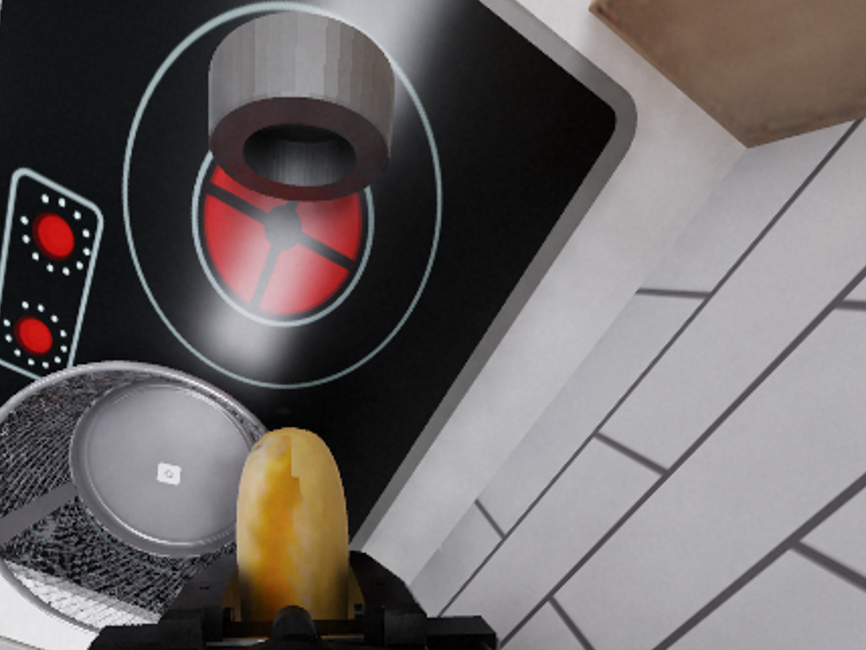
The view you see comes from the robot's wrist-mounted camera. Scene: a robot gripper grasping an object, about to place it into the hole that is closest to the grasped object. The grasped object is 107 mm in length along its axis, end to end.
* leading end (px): [288, 427]
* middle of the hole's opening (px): [299, 158]
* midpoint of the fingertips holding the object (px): [294, 584]
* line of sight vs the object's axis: 89.8°
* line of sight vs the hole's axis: 63.3°
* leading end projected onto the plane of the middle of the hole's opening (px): [299, 175]
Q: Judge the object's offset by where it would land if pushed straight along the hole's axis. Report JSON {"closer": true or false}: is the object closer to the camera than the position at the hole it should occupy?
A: {"closer": false}
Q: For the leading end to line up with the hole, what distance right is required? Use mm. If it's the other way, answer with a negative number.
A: 0
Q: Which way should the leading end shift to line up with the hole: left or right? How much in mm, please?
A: 0 mm
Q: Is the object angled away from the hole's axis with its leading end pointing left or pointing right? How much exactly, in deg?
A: 4.5° left
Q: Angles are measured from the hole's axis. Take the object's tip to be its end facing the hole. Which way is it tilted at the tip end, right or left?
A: left
